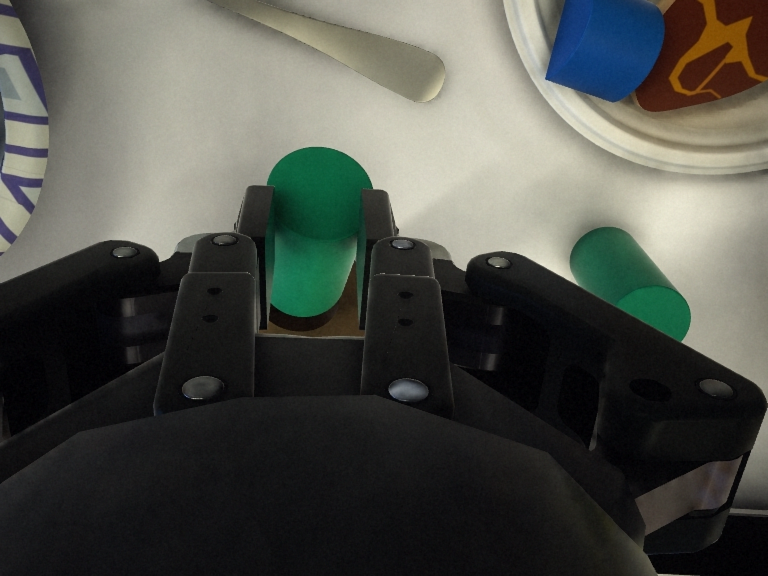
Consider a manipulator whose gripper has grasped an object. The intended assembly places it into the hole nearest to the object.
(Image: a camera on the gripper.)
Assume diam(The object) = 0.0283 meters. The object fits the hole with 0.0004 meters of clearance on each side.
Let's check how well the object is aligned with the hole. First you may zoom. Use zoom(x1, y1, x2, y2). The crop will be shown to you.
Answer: zoom(140, 80, 480, 420)
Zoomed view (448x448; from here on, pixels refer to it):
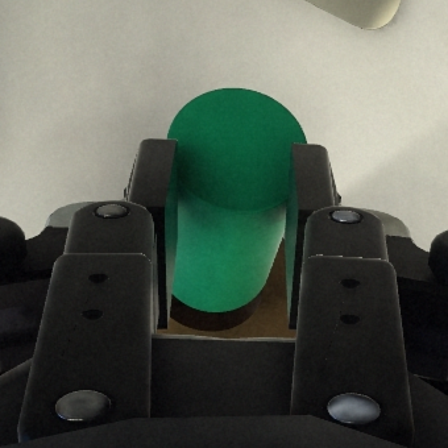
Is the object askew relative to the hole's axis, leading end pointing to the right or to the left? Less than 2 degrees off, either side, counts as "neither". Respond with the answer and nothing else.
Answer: neither
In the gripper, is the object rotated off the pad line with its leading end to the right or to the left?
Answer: left
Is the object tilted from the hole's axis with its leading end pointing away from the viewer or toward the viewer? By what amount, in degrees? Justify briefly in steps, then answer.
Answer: Leading end at (214,260)
50 mm back along its center line: (234,168)
If it were straight, that would be at (249,127)
The difference has a component of 39.1 px toward the viewer
At about 3.59 px/mm, that's 39.1 / 3.59 = 10.9 mm
Its tail end leans asin(10.9 / 50) = 13° that way, so its leading end points away from the viewer
So: 13 degrees away
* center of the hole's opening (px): (207,282)
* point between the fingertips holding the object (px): (234,189)
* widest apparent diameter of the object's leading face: 113 px
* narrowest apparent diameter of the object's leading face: 103 px
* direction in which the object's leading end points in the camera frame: [-0.18, 0.36, 0.91]
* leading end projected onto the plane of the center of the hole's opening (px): (208,281)
